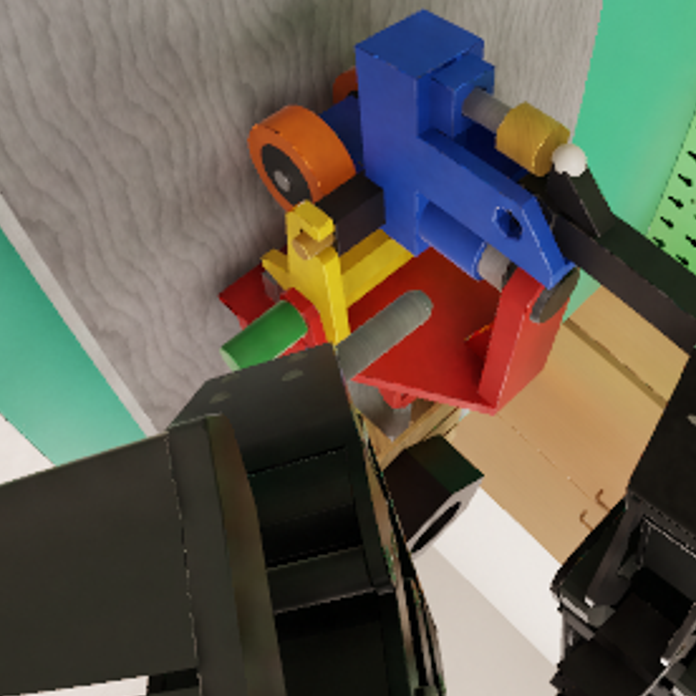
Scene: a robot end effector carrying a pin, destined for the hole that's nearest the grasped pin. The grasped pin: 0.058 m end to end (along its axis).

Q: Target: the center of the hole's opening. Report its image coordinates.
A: [507, 224]
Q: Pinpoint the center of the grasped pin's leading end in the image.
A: [423, 300]
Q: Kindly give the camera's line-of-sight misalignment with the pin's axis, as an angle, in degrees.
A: 60 degrees
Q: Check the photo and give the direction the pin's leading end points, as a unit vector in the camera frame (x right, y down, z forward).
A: [0.75, -0.60, 0.28]
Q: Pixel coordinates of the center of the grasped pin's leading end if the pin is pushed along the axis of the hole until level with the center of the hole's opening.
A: [513, 230]
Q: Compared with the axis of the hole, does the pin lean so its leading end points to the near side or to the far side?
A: far side
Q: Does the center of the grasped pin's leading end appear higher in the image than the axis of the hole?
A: no
